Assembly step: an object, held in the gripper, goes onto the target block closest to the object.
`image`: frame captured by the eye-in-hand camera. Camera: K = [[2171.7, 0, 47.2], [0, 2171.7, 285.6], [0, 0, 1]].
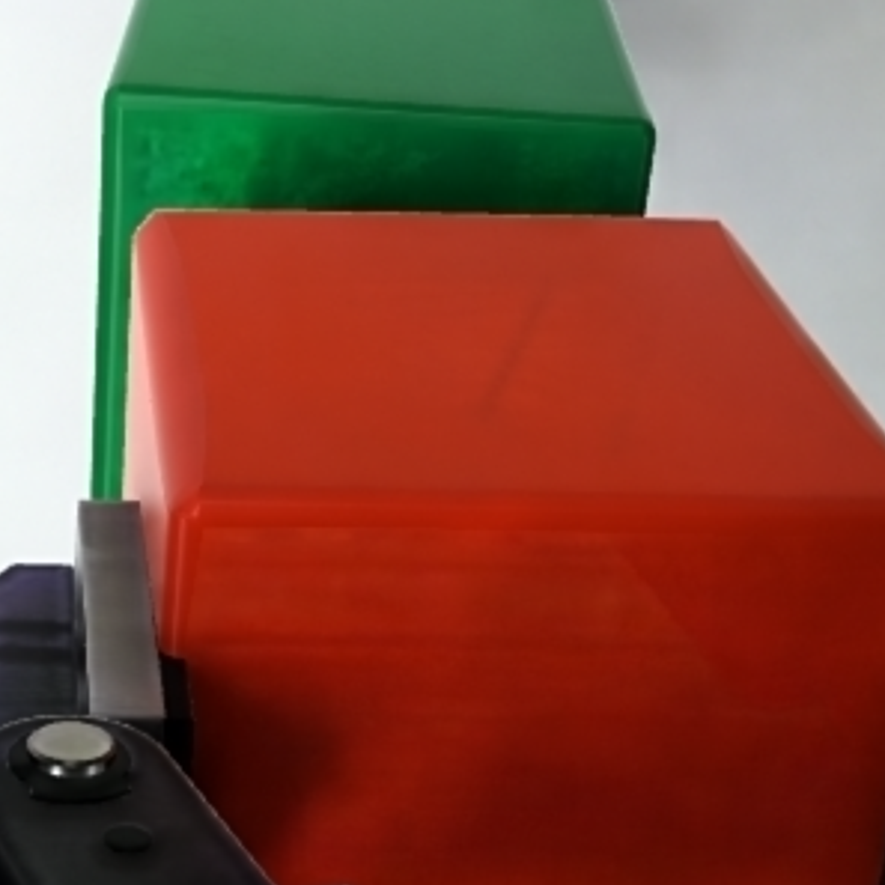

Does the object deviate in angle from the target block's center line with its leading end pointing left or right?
Left

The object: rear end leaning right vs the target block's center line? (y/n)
Yes

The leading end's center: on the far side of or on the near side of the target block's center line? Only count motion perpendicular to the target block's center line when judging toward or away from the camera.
Far side

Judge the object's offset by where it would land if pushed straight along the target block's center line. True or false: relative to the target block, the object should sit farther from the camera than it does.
False

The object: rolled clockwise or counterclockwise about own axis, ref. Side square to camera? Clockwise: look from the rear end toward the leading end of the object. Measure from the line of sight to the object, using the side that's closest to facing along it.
Clockwise

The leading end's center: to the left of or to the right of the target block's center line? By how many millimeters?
Right, 4.5 mm

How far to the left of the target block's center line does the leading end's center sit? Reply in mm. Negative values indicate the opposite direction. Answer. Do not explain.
-4.5

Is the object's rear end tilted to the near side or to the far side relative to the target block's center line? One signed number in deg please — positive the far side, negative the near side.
-1

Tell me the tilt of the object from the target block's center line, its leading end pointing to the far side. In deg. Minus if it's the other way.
1
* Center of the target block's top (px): [356, 356]
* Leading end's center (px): [409, 473]
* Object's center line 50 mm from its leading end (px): [532, 833]
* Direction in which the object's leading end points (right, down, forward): [-0.01, -0.39, 0.92]
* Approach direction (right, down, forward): [0.13, -0.41, 0.90]
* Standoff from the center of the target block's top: 16.1 mm
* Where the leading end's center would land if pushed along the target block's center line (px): [406, 389]
